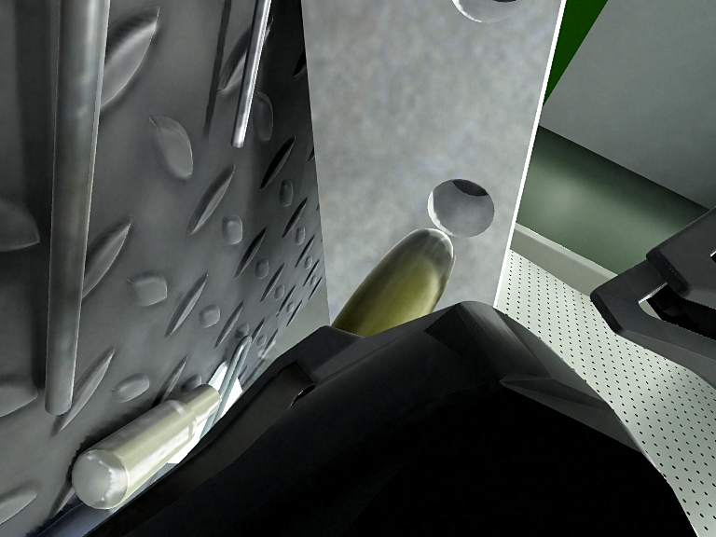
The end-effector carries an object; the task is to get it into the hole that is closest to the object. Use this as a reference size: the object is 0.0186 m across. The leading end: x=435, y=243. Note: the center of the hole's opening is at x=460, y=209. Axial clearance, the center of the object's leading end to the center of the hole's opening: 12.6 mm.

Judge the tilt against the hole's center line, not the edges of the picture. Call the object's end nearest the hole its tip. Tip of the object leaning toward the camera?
Yes
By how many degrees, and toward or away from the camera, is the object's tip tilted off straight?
6 degrees, toward the camera.
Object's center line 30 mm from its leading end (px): x=386, y=313
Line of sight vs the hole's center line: 32 deg
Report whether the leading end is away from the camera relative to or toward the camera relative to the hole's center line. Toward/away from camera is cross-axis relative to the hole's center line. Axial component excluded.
Away
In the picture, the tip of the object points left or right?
right
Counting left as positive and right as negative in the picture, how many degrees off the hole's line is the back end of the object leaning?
7°
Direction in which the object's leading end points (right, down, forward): [0.50, -0.60, 0.62]
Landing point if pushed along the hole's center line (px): x=446, y=220
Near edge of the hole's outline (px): x=472, y=181
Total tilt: 9 deg
